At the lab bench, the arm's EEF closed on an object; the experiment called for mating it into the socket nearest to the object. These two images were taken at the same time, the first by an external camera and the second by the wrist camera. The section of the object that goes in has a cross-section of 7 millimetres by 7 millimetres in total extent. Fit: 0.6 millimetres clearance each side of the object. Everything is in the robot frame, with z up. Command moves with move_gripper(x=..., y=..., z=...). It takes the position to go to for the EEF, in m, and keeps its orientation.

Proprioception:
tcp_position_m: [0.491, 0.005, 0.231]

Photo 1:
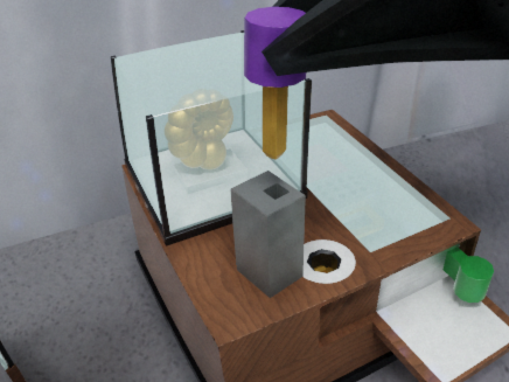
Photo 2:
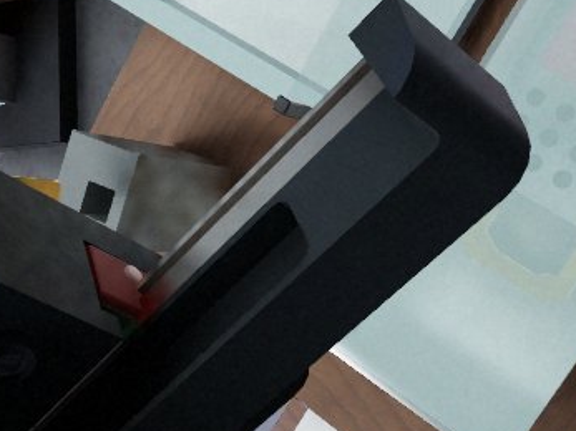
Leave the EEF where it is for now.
move_gripper(x=0.491, y=0.005, z=0.231)
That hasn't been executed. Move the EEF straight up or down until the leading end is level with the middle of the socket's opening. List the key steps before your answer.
Now at [0.491, 0.005, 0.231]
Move by [0.000, 0.000, -0.017]
x: 0.491 + 0.000 = 0.491
y: 0.005 + 0.000 = 0.005
z: 0.231 - 0.017 = 0.214
=> move_gripper(x=0.491, y=0.005, z=0.214)
